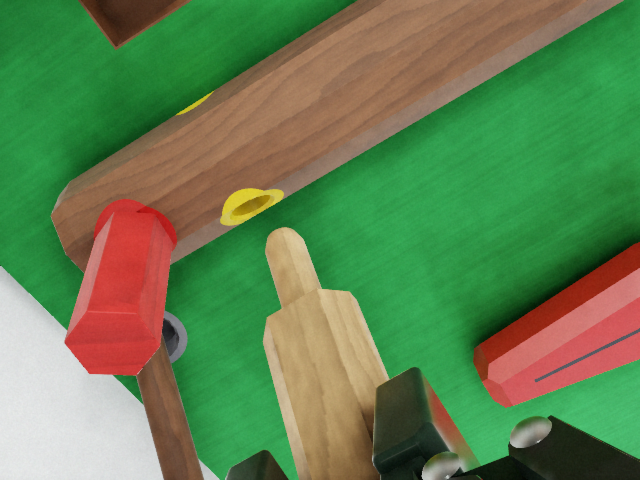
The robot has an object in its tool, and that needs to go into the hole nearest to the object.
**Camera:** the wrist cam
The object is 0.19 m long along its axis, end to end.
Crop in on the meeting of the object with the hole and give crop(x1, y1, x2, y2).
crop(160, 170, 400, 410)
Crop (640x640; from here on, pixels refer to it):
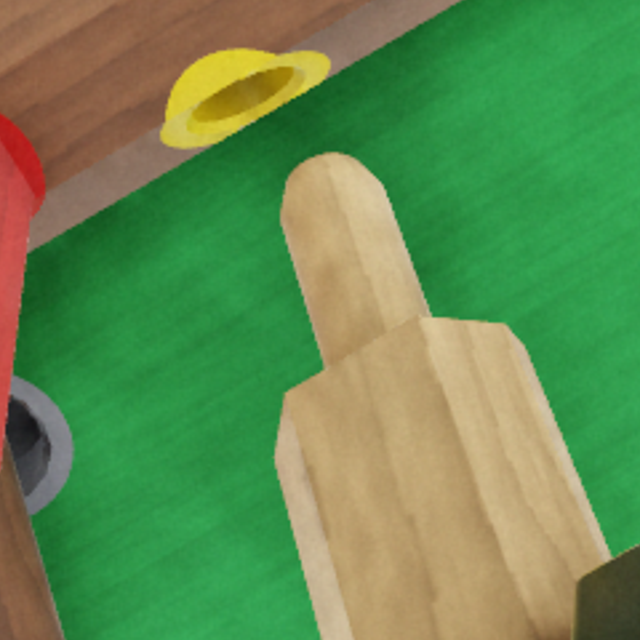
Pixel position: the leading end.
(324, 182)
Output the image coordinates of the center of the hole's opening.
(245, 99)
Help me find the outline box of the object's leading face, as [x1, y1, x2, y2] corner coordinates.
[278, 146, 370, 217]
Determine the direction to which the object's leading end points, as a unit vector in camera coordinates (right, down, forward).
[-0.26, -0.66, 0.71]
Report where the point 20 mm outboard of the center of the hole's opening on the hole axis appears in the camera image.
(358, 334)
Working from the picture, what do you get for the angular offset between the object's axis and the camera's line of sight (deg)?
44 deg
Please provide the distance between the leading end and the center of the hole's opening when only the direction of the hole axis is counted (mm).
8.6 mm
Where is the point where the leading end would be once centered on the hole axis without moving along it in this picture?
(293, 198)
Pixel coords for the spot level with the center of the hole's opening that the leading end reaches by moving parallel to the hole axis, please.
(277, 83)
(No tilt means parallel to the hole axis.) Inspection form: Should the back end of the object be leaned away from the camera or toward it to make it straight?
The back end should be leaned 31° away from the camera.
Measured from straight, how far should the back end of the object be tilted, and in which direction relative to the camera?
31°, away from the camera
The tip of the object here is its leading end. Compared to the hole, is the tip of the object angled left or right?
Right.
